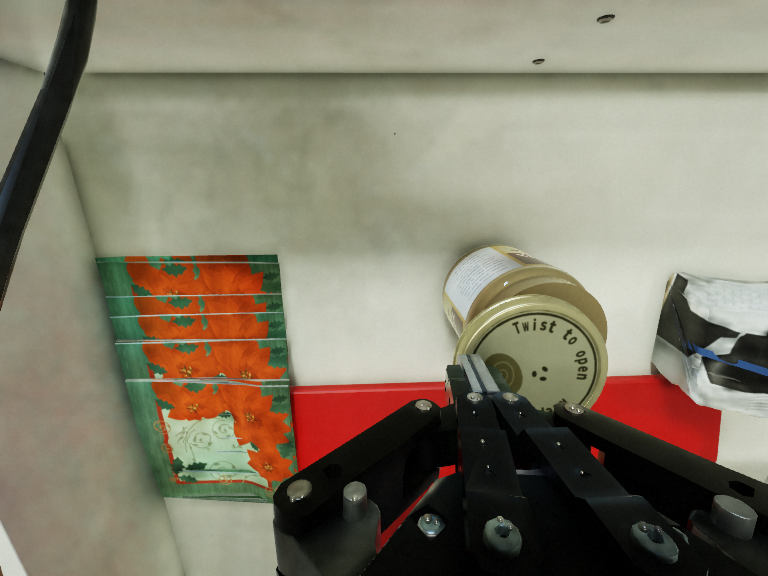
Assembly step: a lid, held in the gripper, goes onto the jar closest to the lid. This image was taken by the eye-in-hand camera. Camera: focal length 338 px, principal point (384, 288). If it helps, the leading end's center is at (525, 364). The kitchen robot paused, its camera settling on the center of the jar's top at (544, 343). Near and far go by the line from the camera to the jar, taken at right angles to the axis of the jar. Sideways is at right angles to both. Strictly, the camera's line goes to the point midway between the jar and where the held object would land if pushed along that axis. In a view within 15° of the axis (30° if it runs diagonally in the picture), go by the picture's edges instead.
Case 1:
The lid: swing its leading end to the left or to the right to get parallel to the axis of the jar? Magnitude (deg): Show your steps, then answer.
Leading end at (525, 364)
10 mm back along its center line: (533, 373)
If it were straight, that would be at (535, 375)
The difference has a component of 0.1 px to the left
At about 2.14 px/mm, that's 0.1 / 2.14 = 0.0 mm
Its rear end leans asin(0.0 / 10) = 0° that way
Answer: 0°

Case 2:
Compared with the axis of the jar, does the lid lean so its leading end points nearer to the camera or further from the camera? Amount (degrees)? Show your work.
If it were straight, the lid would be seen about 39° from end-on
It's seen about 32° from end-on
Its rear end leans 39 - 32 = 7° nearer to the camera, so its leading end points further from the camera
Answer: further, 7°
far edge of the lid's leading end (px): (571, 411)
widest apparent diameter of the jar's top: 132 px
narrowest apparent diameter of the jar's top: 108 px
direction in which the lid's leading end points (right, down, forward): [0.04, -0.23, 0.97]
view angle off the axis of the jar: 38°
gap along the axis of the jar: 8.0 mm
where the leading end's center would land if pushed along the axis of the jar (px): (518, 356)
